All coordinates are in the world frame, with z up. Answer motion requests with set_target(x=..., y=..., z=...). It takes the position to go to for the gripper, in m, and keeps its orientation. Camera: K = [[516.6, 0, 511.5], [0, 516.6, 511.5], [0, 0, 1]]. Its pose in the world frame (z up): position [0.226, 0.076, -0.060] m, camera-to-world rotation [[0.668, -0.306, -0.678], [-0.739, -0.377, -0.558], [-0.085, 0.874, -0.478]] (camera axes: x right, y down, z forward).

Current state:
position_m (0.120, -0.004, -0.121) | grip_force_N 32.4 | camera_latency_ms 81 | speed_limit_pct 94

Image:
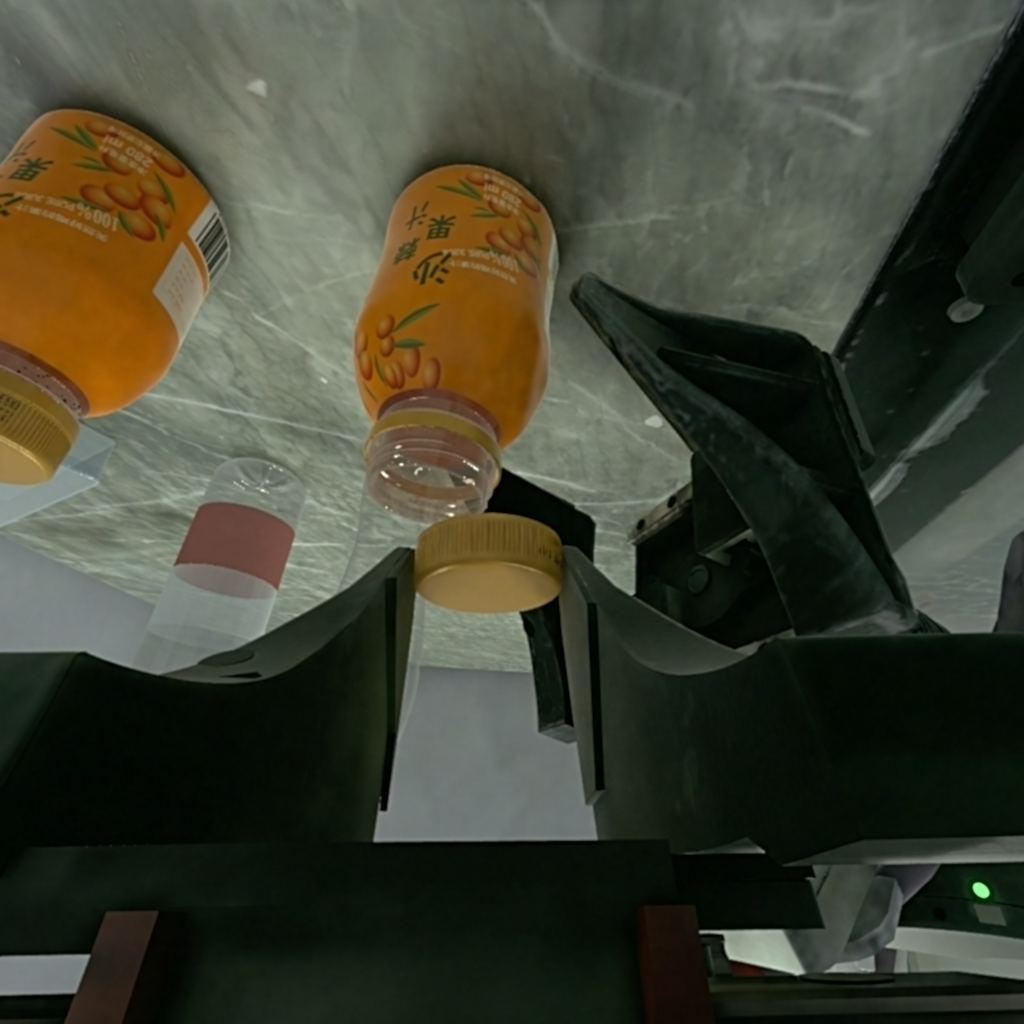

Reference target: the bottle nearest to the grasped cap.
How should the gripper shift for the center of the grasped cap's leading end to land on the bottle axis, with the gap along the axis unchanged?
set_target(x=0.110, y=0.013, z=-0.121)
